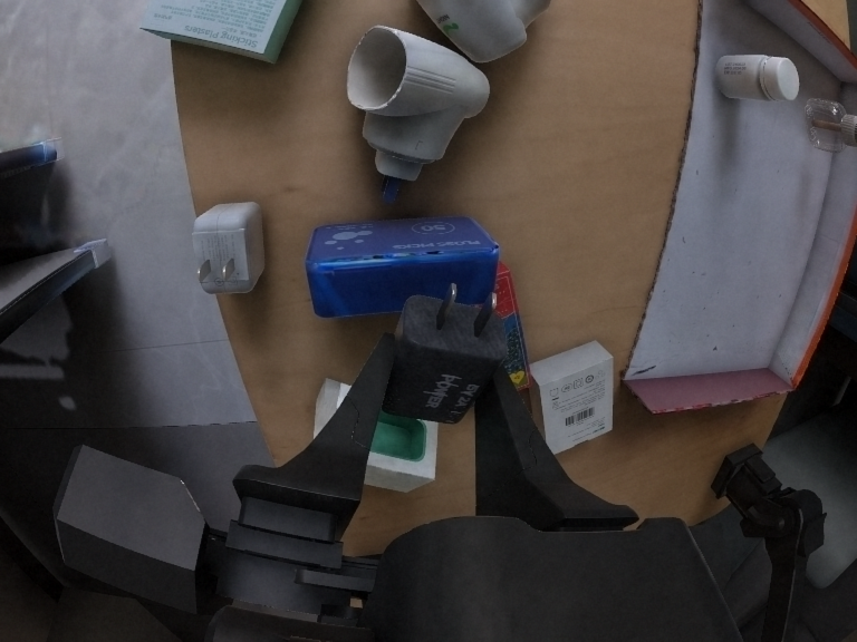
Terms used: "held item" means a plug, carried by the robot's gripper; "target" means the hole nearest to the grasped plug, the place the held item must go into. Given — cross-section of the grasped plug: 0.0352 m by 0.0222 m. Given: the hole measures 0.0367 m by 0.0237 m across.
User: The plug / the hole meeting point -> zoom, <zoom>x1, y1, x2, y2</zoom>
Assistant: <zoom>230, 190, 580, 540</zoom>
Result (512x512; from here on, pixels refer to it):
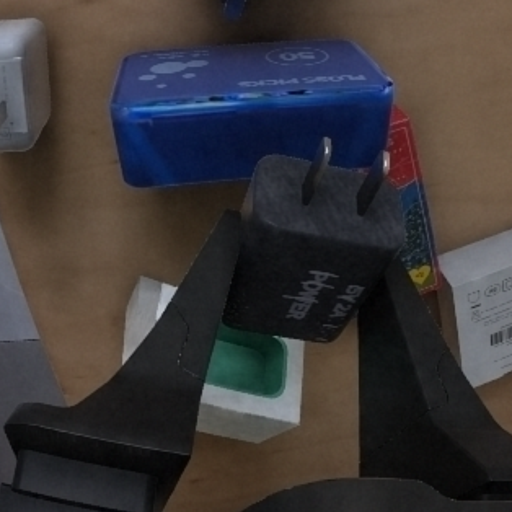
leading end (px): (279, 304)
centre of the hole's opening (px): (237, 357)
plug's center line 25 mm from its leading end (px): (305, 252)
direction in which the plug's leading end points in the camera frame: [-0.27, 0.65, 0.71]
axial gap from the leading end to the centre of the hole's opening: 56.1 mm
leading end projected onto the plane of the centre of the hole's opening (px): (208, 363)
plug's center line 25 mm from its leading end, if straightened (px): (324, 265)

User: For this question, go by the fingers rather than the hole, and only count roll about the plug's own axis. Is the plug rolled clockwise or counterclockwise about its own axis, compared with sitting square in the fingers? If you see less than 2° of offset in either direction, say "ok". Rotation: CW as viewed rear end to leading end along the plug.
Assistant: ok

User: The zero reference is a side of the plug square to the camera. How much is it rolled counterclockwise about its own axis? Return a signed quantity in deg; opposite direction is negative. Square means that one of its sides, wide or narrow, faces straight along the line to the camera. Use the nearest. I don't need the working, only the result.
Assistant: 21

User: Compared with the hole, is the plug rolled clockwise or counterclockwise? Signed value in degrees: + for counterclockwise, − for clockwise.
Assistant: 1

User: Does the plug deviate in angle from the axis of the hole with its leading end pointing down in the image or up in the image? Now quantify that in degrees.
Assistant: 6° down

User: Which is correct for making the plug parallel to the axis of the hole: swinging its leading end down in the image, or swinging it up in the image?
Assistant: up

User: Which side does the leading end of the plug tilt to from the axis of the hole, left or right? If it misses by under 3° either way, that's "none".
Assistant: right

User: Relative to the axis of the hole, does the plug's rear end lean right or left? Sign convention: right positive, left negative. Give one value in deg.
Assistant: -11

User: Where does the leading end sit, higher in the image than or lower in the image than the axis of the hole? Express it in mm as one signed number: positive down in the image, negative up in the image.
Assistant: 4.4

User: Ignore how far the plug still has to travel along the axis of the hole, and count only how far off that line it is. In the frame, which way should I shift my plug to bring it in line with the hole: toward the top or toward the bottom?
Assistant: top
